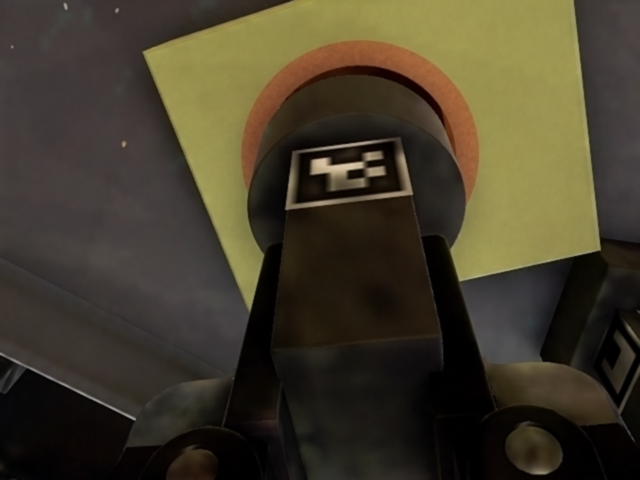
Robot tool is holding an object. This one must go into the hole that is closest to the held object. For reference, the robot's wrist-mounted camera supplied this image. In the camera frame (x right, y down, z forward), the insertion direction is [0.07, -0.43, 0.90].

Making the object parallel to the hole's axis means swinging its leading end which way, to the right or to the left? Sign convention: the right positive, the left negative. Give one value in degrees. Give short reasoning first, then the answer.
Leading end at (353,167)
50 mm back along its center line: (362,331)
If it were straight, that would be at (347,281)
The difference has a component of 17.1 px to the right
At about 6.96 px/mm, that's 17.1 / 6.96 = 2.5 mm
Its back end leans asin(2.5 / 50) = 3° that way, so its leading end points to the left
=> 3
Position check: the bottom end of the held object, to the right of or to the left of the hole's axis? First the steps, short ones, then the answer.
Leading end at (353,167), hole at (358,164)
Gap along the axis ≈ 7.2 mm
Pushed straight in, it lands at (353,157)
Its miss has a component of 4.9 px to the left
Scale that way ≈ 4.35 px/mm
Offset = 4.9 / 4.35 = 1.1 mm
=> Left
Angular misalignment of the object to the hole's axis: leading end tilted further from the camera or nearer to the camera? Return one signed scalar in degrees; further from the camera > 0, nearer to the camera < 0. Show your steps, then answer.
If it were straight, the object would be seen about 18° from end-on
It's seen about 29° from end-on
Its back end leans 29 - 18 = 11° further from the camera, so its leading end points nearer to the camera
=> -11
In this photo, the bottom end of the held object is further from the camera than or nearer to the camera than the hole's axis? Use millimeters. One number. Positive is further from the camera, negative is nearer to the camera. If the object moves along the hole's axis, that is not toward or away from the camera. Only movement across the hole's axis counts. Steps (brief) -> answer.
Leading end at (353,167), hole at (358,164)
Gap along the axis ≈ 7.2 mm
Pushed straight in, it lands at (353,157)
Its miss has a component of 6.8 px nearer to the camera
Scale that way ≈ 4.17 px/mm
Offset = 6.8 / 4.17 = 1.6 mm
=> -1.6
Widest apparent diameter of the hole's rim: 193 px
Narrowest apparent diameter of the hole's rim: 185 px
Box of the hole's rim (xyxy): [263, 65, 456, 250]
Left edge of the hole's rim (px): (262,162)
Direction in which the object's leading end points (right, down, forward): [0.02, -0.59, 0.81]
